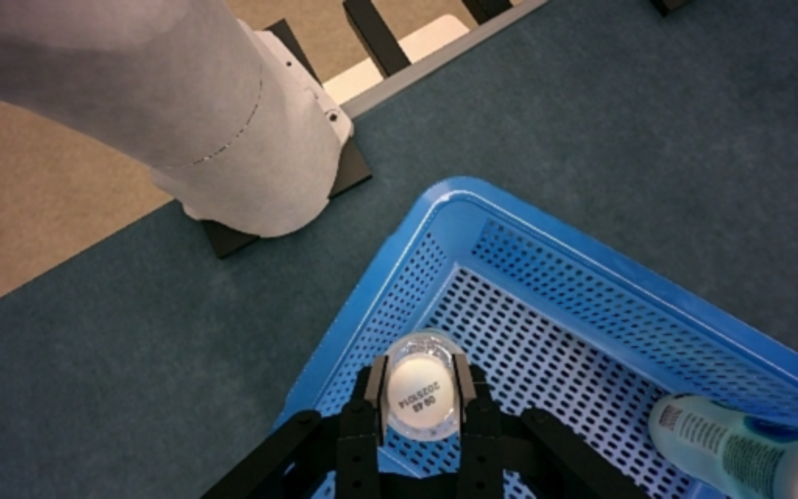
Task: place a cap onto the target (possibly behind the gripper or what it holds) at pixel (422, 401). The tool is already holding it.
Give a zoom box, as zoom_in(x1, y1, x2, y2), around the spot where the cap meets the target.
zoom_in(300, 290, 480, 470)
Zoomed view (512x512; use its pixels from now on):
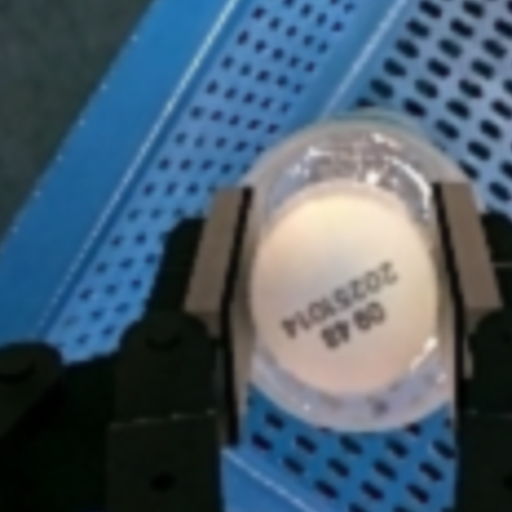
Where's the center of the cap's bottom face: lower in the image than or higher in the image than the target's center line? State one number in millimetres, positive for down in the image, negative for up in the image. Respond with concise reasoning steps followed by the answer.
Leading end at [345, 274], target at [349, 319]
Gap along the axis ≈ 4.6 mm
Pushed straight on, it lands at [345, 269]
Its miss has a component of 49.7 px up in the image
Scale that way ≈ 6.28 px/mm
Offset = 49.7 / 6.28 = 7.9 mm
Final answer: -7.9
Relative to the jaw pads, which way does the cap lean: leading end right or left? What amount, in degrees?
0°
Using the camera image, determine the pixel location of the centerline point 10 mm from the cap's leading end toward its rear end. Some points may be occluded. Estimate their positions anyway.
[343, 286]
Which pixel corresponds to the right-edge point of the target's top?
[424, 321]
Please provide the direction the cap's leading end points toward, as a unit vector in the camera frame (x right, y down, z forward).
[0.08, 0.17, 0.98]
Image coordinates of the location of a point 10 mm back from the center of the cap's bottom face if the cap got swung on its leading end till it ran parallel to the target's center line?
[342, 287]
